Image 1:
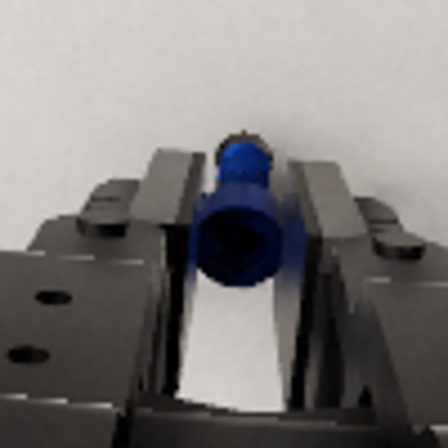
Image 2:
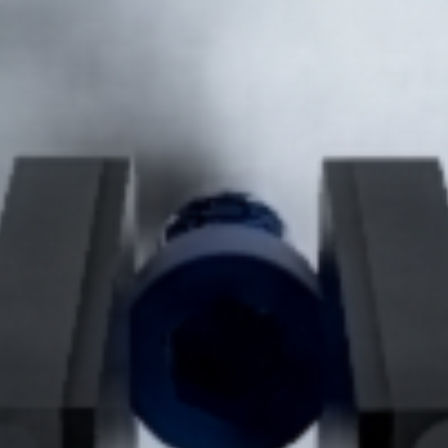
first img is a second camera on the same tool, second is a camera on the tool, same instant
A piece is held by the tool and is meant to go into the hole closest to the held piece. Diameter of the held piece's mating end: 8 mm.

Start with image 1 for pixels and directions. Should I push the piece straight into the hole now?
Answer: Yes. It's lined up and straight, so guide it straight in.
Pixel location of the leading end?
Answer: [244, 163]
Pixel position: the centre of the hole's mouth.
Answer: [243, 159]
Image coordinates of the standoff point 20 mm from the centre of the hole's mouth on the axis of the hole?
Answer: [239, 212]
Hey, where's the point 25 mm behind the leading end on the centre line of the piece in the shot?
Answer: [239, 237]
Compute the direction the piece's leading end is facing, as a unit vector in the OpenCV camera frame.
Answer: [0.08, -0.33, 0.94]
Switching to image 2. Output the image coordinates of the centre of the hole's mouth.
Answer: [224, 256]
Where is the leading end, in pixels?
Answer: [223, 253]
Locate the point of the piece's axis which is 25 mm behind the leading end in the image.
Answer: [227, 346]
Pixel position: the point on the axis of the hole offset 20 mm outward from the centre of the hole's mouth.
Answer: [232, 337]
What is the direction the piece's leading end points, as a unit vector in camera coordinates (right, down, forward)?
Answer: [-0.01, -0.19, 0.98]
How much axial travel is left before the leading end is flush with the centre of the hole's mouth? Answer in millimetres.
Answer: 0.8 mm
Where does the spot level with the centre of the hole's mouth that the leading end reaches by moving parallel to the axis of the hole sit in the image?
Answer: [223, 250]
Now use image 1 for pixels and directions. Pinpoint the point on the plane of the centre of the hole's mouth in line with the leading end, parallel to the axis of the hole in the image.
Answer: [244, 162]
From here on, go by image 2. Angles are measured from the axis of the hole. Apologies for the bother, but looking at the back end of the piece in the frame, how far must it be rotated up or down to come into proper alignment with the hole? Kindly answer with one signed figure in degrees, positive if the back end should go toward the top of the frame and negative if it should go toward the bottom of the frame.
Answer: -2°
